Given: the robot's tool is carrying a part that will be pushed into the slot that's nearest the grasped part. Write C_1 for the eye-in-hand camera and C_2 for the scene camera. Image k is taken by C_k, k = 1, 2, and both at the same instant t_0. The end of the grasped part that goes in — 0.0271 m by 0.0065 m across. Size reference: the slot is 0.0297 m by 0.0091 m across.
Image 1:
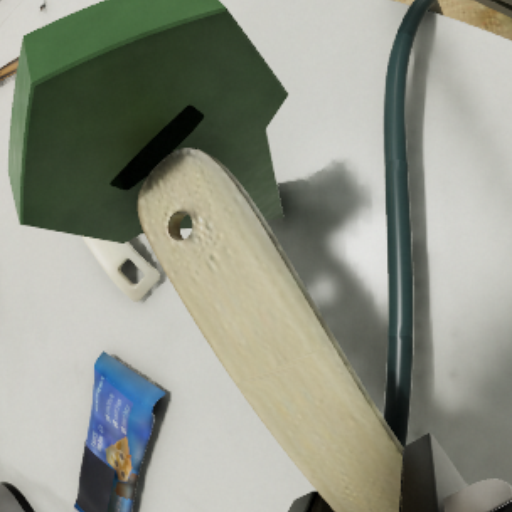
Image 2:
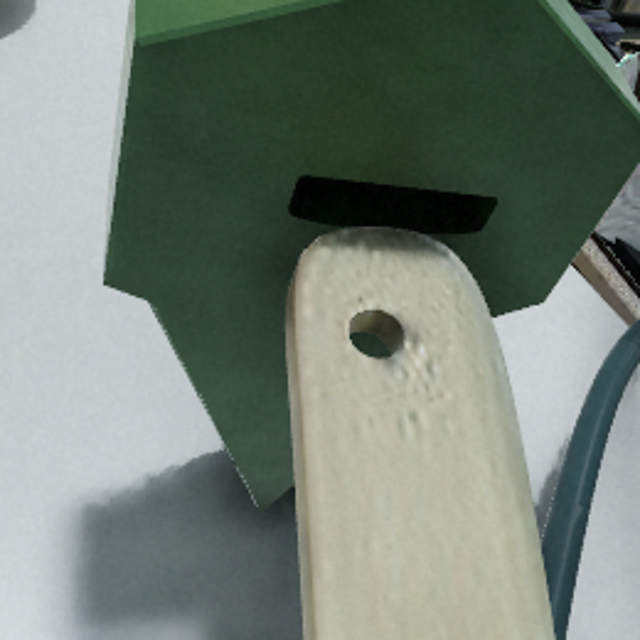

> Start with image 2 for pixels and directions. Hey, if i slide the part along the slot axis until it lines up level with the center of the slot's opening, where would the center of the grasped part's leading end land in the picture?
[378, 226]
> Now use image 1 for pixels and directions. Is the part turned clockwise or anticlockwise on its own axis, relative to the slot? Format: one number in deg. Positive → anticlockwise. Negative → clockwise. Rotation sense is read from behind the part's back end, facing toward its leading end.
1
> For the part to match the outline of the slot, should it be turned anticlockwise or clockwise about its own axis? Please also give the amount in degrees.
1° clockwise
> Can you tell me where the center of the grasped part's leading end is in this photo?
[164, 164]
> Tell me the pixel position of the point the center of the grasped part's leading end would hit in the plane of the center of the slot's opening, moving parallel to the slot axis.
[161, 159]
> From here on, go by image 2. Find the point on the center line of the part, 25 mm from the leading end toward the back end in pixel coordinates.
[402, 394]
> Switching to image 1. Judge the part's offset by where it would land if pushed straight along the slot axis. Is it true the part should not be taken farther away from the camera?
Yes
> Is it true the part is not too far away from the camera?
No
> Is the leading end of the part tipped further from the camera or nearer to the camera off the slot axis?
Nearer
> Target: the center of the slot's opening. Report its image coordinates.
[157, 150]
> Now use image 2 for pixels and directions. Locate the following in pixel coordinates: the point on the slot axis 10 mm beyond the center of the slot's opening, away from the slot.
[410, 262]
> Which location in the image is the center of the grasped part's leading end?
[381, 236]
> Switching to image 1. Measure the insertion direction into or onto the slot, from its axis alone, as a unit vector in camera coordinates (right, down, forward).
[-0.57, -0.79, 0.20]
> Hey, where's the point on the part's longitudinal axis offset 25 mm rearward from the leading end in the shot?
[209, 241]
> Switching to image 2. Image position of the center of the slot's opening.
[397, 209]
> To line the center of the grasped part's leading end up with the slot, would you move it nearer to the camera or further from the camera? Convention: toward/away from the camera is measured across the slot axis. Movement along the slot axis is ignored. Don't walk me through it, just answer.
Nearer
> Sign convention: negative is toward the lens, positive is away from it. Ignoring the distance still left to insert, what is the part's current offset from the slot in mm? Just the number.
2.7
